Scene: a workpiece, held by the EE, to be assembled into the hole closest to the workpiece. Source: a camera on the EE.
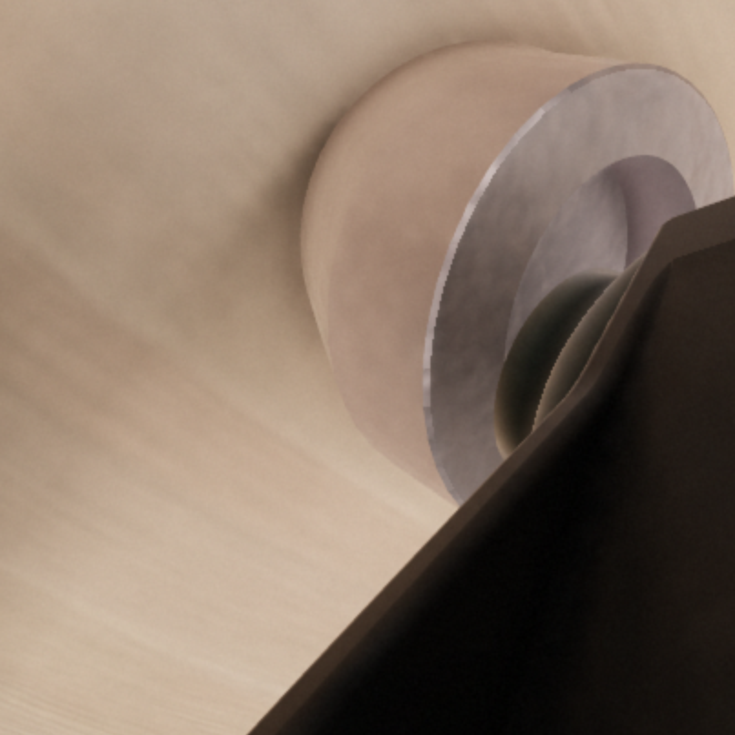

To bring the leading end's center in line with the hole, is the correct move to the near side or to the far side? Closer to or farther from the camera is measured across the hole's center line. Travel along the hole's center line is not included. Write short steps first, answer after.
Leading end at (574, 376), hole at (617, 312)
Gap along the axis ≈ 17.0 mm
Pushed straight in, it lands at (495, 339)
Its miss has a component of 101.6 px to the near side
Scale that way ≈ 3.11 px/mm
Offset = 101.6 / 3.11 = 32.7 mm
Answer: Far side

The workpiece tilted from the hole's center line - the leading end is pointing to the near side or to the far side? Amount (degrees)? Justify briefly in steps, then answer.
Leading end at (574, 376)
10 mm back along its center line: (627, 401)
If it were straight, that would be at (628, 400)
The difference has a component of 0.3 px to the near side
At about 3.23 px/mm, that's 0.3 / 3.23 = 0.1 mm
Its back end leans asin(0.1 / 10) = 1° that way, so its leading end points to the far side
Answer: Far side, 1 degree

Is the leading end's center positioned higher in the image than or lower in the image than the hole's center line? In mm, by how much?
Lower, 13.0 mm

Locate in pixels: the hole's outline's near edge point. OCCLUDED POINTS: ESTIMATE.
(526, 267)

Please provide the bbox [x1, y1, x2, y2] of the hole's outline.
[504, 155, 699, 458]
